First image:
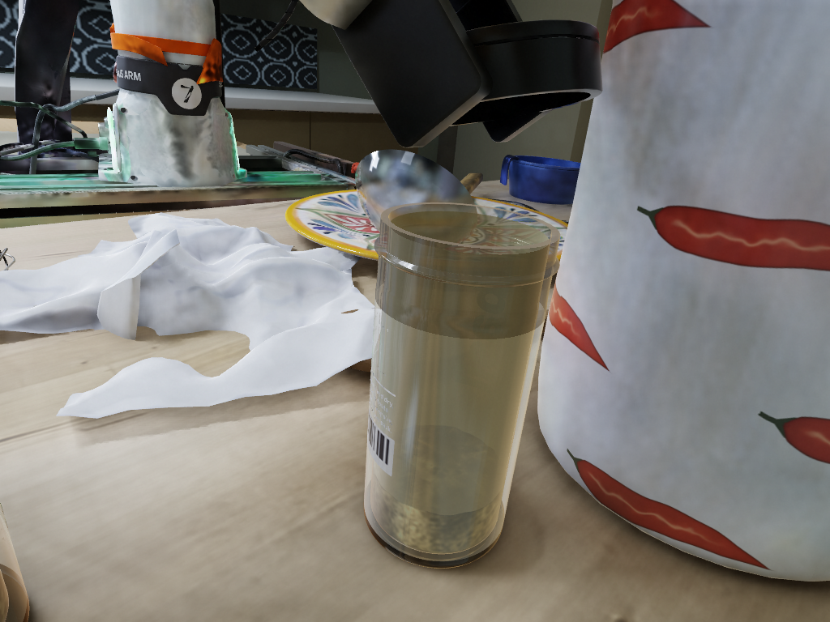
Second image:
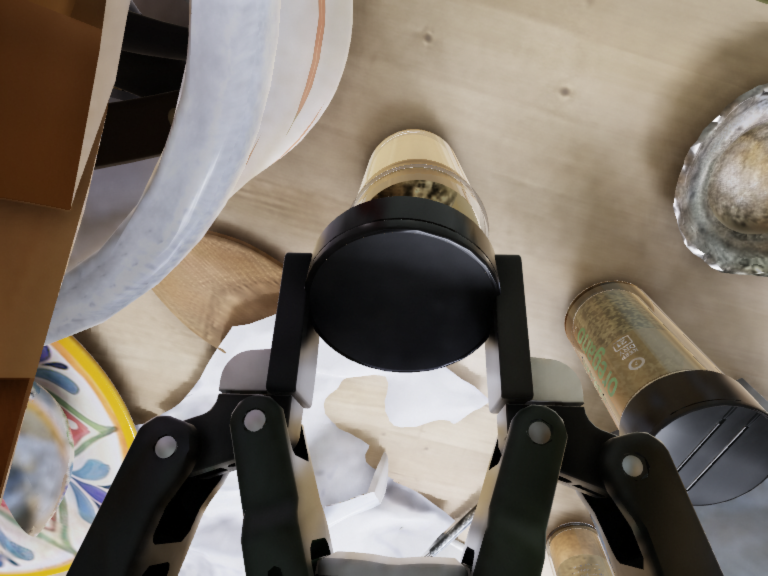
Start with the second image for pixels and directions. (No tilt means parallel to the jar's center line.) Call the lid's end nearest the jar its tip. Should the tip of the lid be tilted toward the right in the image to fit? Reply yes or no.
no
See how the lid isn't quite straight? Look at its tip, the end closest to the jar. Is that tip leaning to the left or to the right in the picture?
Right
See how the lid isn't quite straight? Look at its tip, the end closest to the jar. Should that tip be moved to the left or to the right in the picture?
Left
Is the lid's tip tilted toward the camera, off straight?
Yes.
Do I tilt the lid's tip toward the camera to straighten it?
No.
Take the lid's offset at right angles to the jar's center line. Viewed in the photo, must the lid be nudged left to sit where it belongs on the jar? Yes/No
No
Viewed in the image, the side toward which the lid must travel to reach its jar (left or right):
Right
